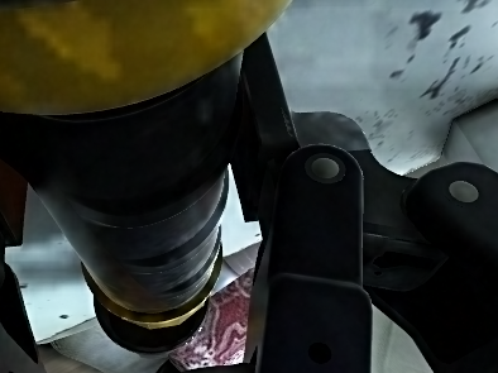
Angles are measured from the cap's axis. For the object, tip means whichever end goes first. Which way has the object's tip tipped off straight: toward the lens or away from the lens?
Away from the lens, by 5°.

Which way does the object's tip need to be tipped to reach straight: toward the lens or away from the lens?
Toward the lens, by 5°.

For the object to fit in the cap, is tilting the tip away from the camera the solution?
No

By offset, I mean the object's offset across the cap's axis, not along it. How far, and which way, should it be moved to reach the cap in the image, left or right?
2.2 mm left

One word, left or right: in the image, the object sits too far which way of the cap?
right

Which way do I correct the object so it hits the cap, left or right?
left

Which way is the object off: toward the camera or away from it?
Away from the camera, 3.1 mm.

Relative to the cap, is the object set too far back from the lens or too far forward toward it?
Too far back from the lens, 3.1 mm.

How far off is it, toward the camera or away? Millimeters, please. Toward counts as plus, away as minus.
-3.1 mm

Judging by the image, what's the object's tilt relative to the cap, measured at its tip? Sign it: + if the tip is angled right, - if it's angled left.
4°
